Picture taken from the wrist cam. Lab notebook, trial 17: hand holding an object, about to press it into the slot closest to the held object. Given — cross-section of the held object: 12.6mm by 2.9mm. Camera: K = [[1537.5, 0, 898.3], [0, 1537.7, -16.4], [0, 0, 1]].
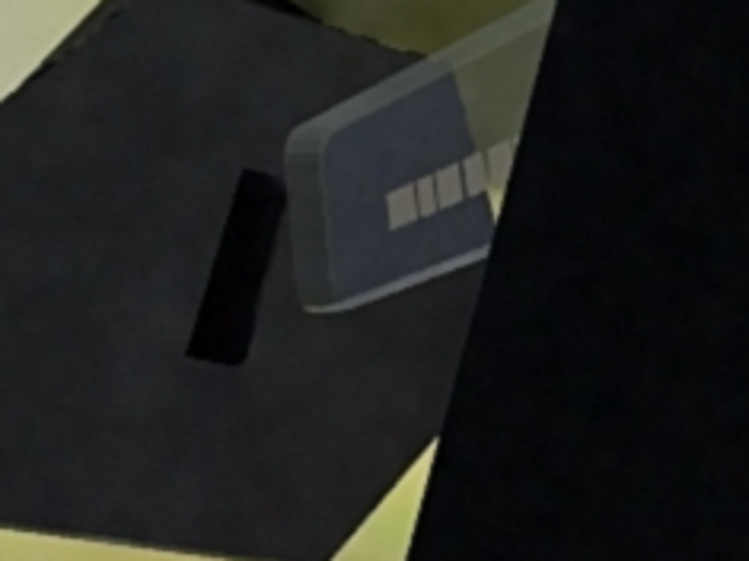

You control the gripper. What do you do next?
Tilt the object's rear end 14.0° nearer to the camera, pivoting on its leading end. Turn it 19.2° clockwise, as seen from its rear end. Shift the object 1 mm toward the bottom of the picture and 3 mm nearer to the camera. Then slide it straight in.
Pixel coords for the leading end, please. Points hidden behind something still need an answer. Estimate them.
(309, 224)
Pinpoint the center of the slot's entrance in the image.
(243, 266)
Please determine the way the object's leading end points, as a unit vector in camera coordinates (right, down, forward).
[-0.73, 0.32, 0.60]
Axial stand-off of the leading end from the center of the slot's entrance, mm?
Unclear when looking along the axis: roughly 4 to 17 mm. A look from the side would settle it.
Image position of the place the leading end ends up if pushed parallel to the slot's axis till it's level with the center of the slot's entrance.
(275, 239)
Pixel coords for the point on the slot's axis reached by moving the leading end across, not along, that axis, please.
(274, 252)
